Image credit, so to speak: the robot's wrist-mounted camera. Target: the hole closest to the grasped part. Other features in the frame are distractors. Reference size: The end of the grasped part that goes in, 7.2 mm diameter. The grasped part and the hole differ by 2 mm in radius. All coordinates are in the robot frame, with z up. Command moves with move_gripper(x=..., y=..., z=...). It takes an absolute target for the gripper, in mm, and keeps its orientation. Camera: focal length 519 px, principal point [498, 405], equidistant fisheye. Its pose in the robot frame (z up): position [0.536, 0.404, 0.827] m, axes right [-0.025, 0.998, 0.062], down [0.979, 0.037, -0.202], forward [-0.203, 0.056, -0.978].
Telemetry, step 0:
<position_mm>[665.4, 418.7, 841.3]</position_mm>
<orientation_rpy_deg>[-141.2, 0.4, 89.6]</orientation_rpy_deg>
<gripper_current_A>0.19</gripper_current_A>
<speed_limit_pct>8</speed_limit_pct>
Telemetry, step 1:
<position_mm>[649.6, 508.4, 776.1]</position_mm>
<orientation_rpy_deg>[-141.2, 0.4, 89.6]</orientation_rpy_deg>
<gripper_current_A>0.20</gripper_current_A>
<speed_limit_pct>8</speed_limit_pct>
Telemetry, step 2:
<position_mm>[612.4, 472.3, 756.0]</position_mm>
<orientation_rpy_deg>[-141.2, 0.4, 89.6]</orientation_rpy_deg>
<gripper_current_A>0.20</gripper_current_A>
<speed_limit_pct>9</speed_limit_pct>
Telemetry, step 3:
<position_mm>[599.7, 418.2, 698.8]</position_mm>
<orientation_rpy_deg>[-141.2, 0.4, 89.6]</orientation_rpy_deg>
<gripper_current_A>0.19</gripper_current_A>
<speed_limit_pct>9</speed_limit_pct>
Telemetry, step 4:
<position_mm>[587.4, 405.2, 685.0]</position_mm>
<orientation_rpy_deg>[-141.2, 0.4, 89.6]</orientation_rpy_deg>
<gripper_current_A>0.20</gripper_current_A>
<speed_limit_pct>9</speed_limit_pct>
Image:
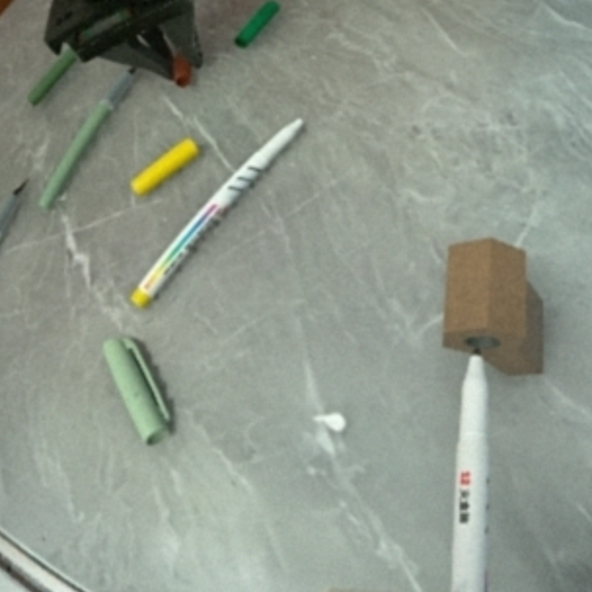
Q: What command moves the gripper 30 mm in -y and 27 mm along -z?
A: move_gripper(x=587.4, y=375.2, z=658.0)
